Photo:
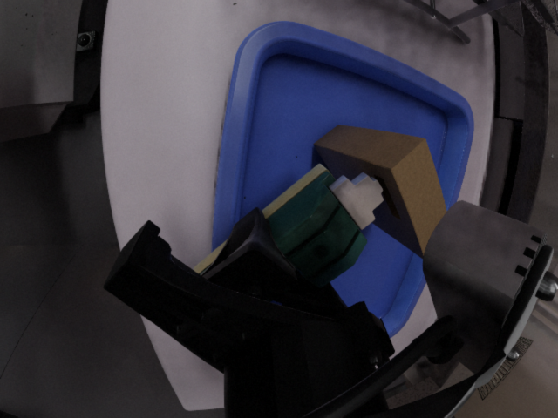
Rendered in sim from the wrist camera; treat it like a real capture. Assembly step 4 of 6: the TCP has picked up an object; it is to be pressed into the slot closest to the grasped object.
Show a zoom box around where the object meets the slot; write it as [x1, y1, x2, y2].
[260, 100, 460, 300]
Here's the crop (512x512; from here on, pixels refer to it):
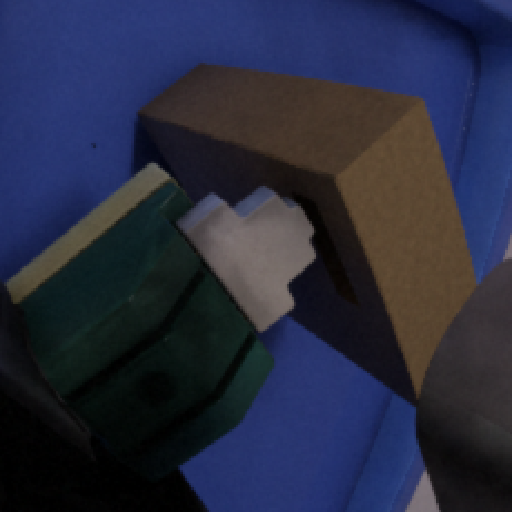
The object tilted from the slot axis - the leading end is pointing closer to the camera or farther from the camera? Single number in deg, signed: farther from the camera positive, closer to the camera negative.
-10
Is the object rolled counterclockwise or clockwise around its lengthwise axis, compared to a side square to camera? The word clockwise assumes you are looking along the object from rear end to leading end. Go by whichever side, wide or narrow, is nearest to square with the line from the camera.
Clockwise
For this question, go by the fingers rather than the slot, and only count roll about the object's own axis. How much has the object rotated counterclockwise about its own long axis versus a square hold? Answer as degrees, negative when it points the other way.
6
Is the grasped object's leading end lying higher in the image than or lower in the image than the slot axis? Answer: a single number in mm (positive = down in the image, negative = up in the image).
-11
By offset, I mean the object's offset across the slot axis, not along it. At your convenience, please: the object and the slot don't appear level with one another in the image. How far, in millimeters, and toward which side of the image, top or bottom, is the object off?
Toward the top, 11 mm
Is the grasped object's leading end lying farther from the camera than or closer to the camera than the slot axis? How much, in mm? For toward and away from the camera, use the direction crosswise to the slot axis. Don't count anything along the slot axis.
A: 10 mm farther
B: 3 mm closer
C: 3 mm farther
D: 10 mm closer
D
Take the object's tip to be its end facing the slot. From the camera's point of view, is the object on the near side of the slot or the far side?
The near side.
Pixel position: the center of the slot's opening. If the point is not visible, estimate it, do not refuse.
[327, 251]
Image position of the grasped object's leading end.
[300, 212]
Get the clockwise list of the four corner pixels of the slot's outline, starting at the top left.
[289, 190], [314, 200], [361, 308], [338, 295]
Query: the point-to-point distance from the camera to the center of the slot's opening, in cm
16.2 cm
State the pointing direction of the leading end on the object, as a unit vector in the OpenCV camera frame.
[0.76, -0.62, -0.17]
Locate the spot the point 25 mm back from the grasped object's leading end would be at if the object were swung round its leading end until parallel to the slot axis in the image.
[219, 283]
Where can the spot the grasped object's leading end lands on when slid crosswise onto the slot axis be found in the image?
[319, 258]
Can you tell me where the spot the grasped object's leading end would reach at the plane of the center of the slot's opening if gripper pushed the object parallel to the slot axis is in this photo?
[309, 205]
